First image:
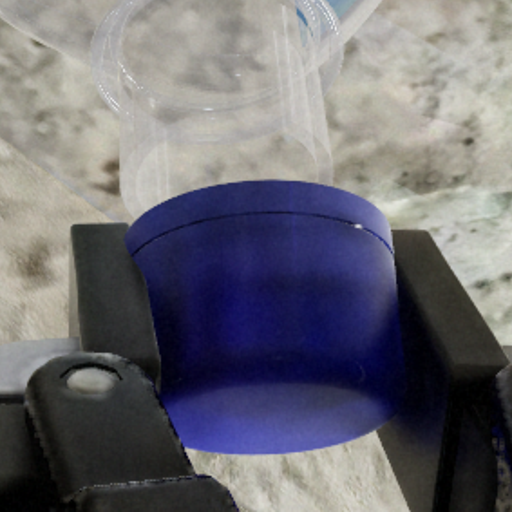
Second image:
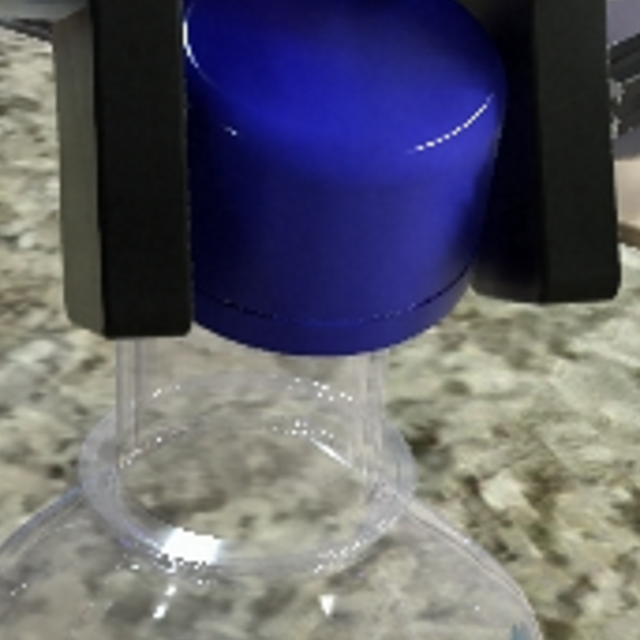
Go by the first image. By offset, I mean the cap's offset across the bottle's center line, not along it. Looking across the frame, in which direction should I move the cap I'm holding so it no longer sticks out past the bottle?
To the left.
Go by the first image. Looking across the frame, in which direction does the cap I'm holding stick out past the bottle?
To the right.
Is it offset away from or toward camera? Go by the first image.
Away
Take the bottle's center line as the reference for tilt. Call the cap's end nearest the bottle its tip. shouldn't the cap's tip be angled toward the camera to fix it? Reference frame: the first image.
no
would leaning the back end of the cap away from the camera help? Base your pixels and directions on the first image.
no
